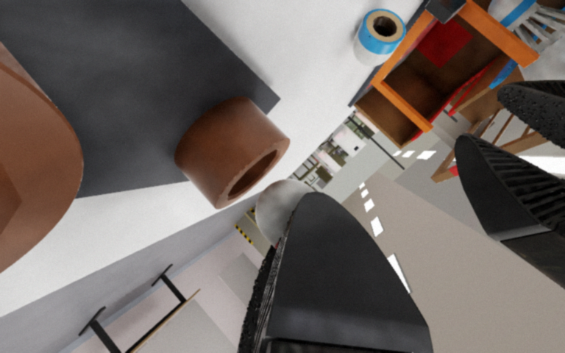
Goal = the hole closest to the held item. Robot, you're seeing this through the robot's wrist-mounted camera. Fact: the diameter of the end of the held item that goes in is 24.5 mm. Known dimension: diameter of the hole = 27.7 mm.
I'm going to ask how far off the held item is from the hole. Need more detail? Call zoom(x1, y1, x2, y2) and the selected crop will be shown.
zoom(200, 120, 330, 250)
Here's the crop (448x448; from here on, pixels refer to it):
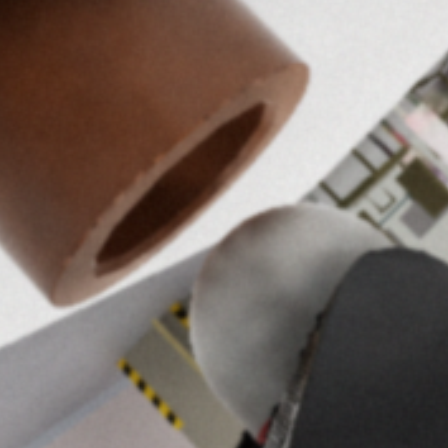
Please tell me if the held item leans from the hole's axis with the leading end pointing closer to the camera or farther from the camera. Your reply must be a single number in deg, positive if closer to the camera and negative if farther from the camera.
-9.1
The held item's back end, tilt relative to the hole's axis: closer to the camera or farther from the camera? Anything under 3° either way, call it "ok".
closer
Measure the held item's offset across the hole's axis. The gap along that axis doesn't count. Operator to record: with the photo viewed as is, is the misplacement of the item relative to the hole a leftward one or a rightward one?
Leftward
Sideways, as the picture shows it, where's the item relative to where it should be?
Too far left
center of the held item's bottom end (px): [226, 239]
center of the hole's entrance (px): [188, 190]
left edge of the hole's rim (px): [99, 273]
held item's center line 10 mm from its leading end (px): [284, 297]
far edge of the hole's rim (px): [202, 205]
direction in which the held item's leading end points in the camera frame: [-0.70, -0.67, 0.27]
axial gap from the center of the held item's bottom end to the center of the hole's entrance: 8 mm
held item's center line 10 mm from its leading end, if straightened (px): [283, 299]
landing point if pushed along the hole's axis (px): [183, 194]
